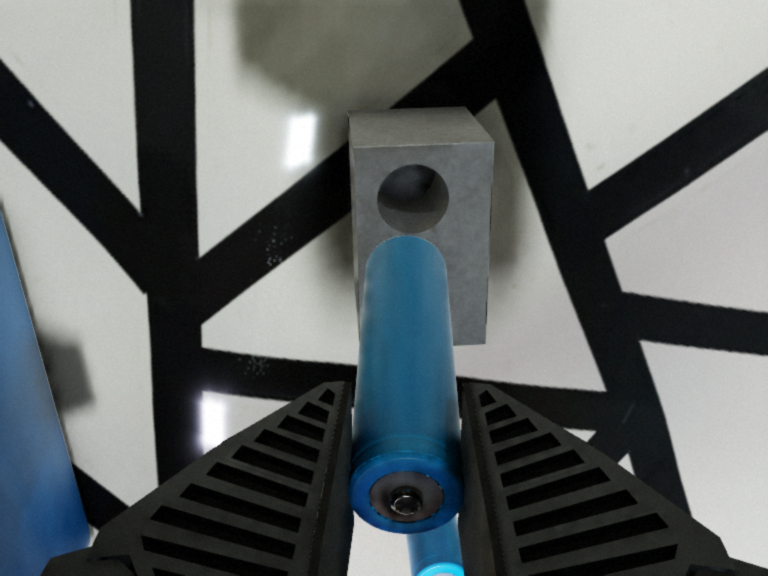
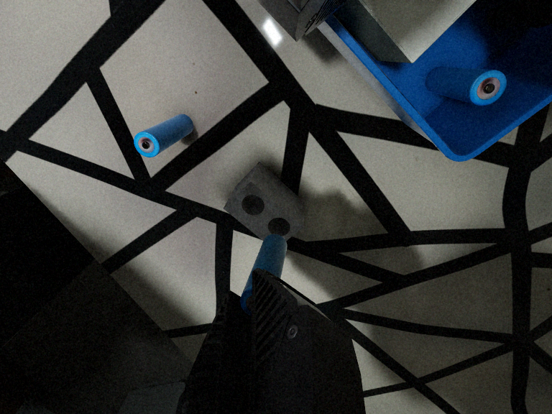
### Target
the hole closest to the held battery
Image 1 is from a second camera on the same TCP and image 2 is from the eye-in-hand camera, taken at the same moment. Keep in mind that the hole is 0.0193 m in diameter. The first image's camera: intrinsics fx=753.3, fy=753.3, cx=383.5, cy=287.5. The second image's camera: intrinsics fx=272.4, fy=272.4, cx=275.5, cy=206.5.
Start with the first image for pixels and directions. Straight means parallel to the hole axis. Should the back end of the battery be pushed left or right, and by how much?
Right, 7°

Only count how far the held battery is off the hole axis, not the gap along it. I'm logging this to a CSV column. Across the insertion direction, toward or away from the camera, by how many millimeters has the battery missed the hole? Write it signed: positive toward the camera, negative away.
-3

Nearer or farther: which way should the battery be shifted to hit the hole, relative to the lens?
Nearer

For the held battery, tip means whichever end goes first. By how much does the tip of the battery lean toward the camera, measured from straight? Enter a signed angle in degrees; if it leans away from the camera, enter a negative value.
7°

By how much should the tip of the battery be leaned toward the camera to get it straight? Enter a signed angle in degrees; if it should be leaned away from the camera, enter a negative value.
-7°

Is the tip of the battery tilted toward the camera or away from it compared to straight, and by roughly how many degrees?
Toward the camera, 7°

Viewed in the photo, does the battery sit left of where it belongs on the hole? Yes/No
Yes
